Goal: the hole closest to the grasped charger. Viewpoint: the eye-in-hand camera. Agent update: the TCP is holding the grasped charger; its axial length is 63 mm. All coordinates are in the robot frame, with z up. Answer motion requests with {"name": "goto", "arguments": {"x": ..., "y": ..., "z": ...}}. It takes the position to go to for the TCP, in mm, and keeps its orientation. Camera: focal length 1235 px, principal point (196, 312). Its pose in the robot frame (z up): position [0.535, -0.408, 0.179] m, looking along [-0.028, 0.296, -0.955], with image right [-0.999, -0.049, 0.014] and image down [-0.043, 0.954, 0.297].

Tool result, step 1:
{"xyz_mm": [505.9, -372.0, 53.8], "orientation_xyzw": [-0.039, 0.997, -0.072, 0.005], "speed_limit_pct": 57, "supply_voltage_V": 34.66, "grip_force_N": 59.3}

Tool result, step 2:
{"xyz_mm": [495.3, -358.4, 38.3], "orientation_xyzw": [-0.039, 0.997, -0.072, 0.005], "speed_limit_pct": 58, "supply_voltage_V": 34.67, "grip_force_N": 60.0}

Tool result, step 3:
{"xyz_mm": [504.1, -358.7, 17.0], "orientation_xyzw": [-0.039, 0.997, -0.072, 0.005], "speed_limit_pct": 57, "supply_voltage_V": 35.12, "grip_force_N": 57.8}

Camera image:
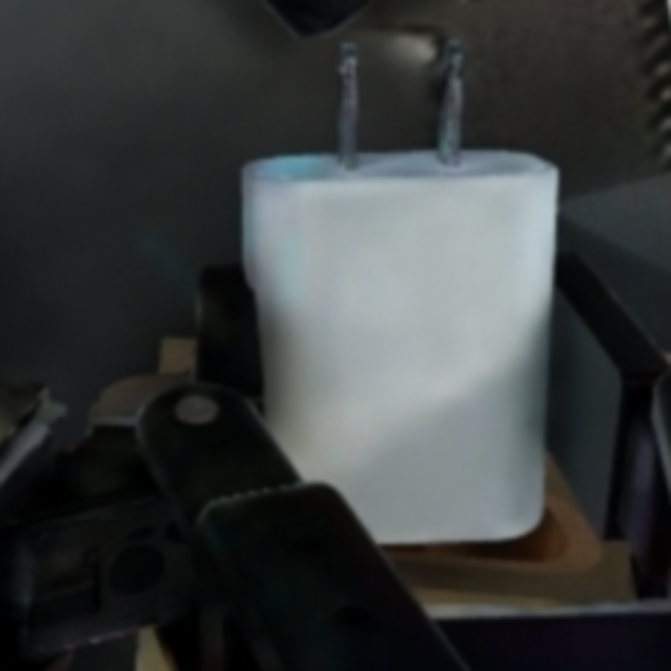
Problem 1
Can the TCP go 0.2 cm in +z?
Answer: {"name": "goto", "arguments": {"x": 504.1, "y": -358.7, "z": 19.0}}
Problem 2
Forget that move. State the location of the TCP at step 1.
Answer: [505.9, -372.0, 53.8]
